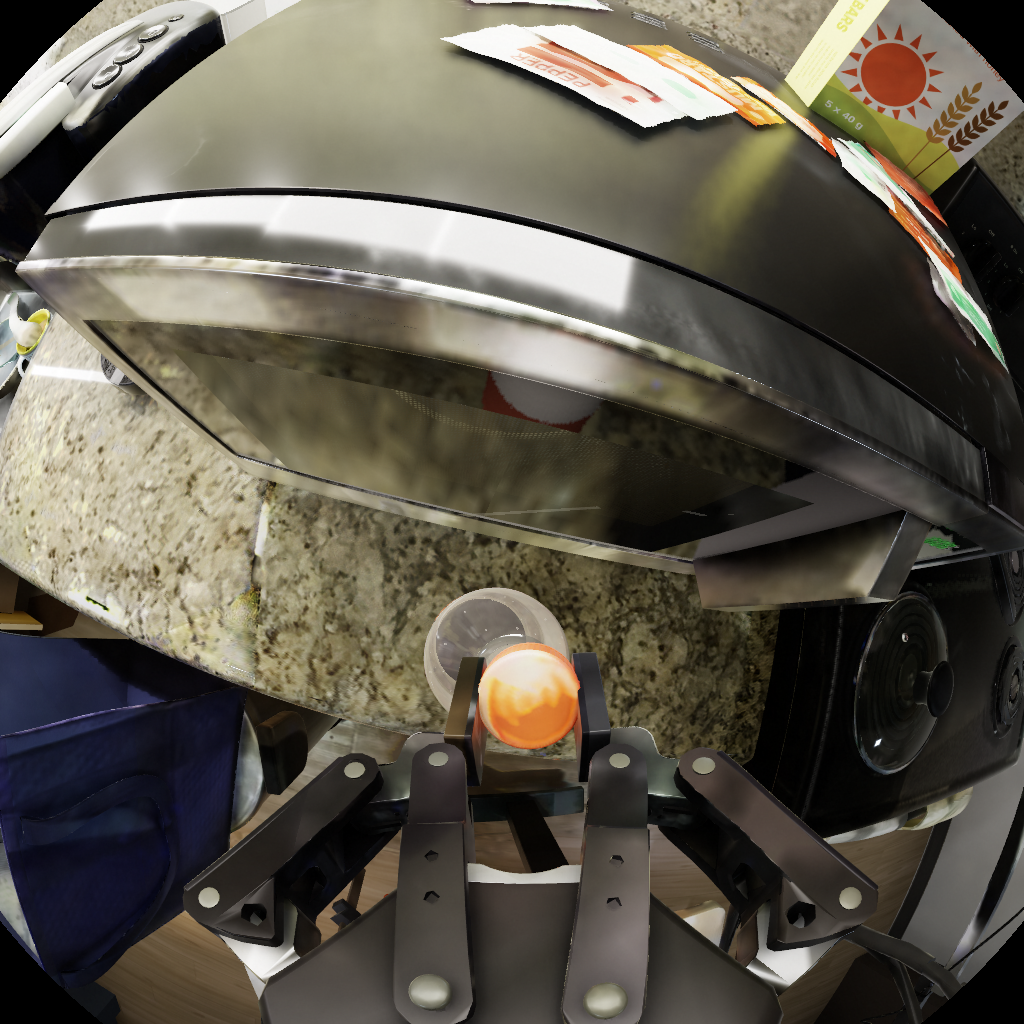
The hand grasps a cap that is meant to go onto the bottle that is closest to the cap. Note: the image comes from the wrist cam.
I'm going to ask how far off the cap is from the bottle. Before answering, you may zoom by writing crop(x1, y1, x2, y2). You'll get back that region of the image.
crop(410, 570, 600, 760)
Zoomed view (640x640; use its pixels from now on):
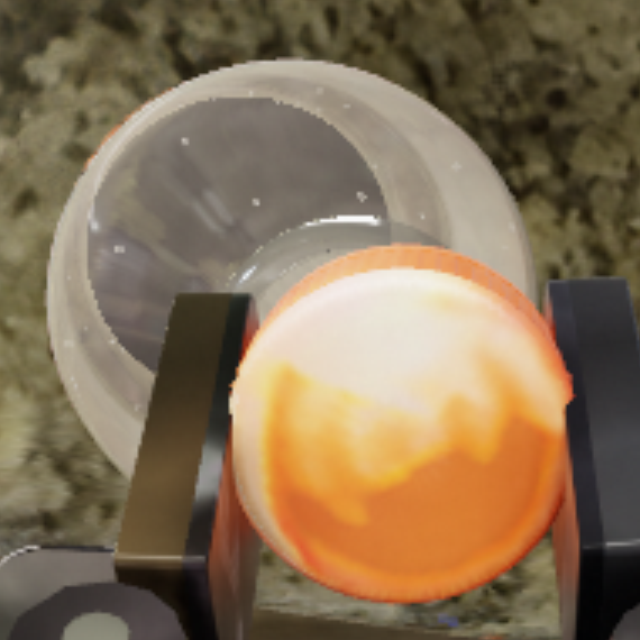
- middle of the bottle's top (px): (355, 364)
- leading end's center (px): (404, 402)
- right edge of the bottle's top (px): (503, 358)
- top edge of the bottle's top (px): (355, 214)
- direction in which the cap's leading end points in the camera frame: [0.05, 0.20, 0.98]
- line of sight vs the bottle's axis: 13°
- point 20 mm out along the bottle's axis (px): (388, 396)
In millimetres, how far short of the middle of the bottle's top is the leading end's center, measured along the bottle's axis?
Hard to tell when looking along the axis: probably 18 to 36 mm. A look from the side would help.
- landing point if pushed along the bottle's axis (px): (356, 357)
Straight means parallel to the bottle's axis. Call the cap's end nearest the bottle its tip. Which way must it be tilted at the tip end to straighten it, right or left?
left
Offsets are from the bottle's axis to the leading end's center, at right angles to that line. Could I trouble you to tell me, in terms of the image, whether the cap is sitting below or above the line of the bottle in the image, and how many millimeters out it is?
Above, 0.8 mm
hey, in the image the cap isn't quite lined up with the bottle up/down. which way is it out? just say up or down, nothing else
up
